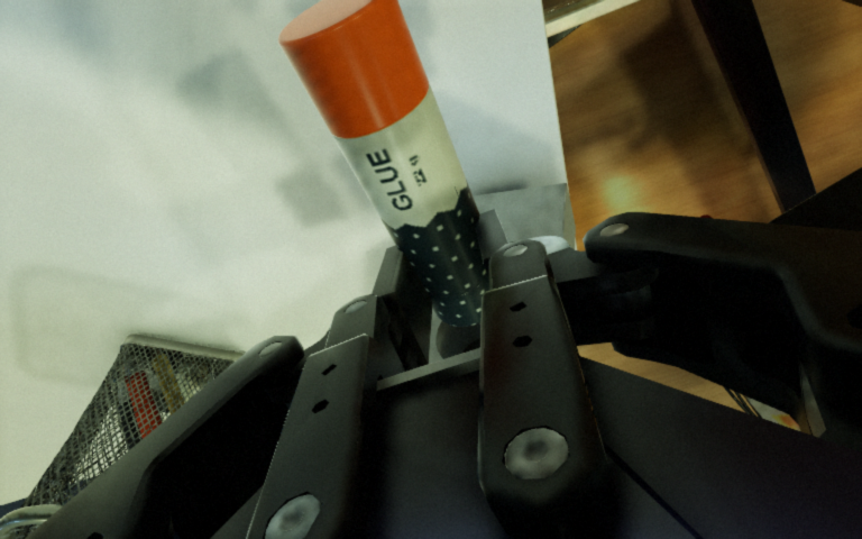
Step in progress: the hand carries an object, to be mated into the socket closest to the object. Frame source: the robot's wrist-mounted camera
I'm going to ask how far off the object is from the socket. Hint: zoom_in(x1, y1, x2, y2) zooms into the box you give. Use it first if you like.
zoom_in(270, 20, 700, 450)
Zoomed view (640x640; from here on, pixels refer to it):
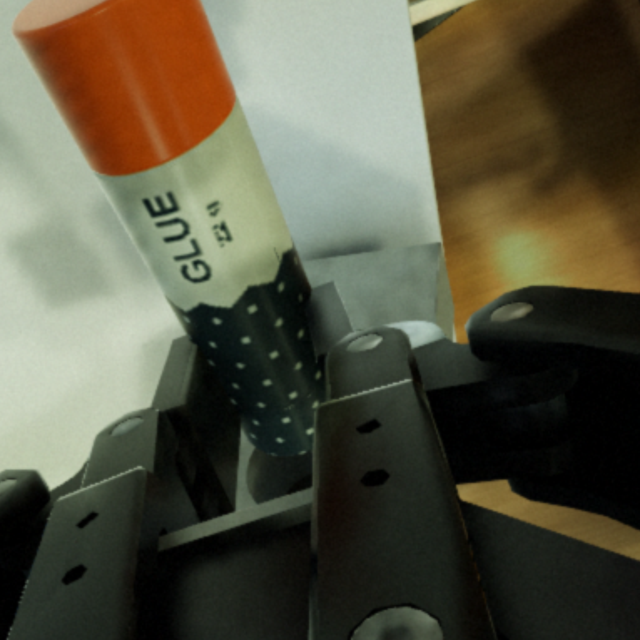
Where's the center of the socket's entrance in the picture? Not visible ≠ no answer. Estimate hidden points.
[303, 464]
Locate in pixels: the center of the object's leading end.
[296, 410]
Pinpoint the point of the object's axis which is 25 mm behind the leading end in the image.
[258, 334]
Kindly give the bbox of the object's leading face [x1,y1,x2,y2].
[243, 367, 352, 457]
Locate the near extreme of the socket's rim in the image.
[326, 511]
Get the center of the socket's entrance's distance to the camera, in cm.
18.1 cm
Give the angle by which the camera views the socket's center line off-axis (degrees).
38.5
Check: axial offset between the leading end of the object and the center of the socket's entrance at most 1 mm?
No
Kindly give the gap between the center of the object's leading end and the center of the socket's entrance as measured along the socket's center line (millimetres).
24.5
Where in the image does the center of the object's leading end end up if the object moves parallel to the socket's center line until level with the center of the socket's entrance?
[325, 470]
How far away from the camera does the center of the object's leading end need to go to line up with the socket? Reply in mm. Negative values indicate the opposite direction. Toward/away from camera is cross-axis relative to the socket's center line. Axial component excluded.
+4.6
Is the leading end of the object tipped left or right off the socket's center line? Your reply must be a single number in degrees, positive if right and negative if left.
+0.6
